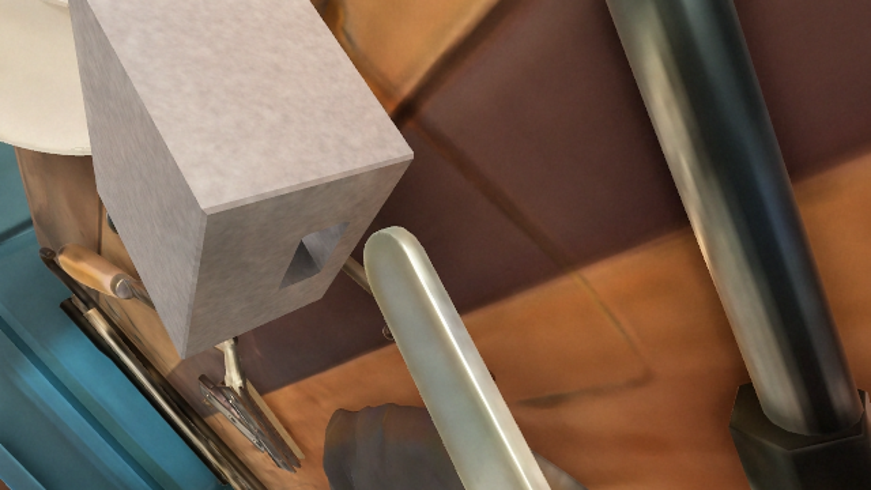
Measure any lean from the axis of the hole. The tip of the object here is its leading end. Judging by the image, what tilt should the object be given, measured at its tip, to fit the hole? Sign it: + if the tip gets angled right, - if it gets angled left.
-5°
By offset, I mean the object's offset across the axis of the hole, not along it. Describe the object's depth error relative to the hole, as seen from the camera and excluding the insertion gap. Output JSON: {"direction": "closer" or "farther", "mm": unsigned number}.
{"direction": "closer", "mm": 14}
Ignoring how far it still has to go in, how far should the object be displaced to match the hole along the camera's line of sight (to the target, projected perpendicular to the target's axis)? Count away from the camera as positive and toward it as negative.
+14 mm
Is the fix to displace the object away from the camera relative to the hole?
Yes
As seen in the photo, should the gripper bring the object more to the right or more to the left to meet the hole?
It should bring it more to the left.
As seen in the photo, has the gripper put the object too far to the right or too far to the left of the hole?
It has put it too far to the right.
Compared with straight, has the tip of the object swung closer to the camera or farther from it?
closer
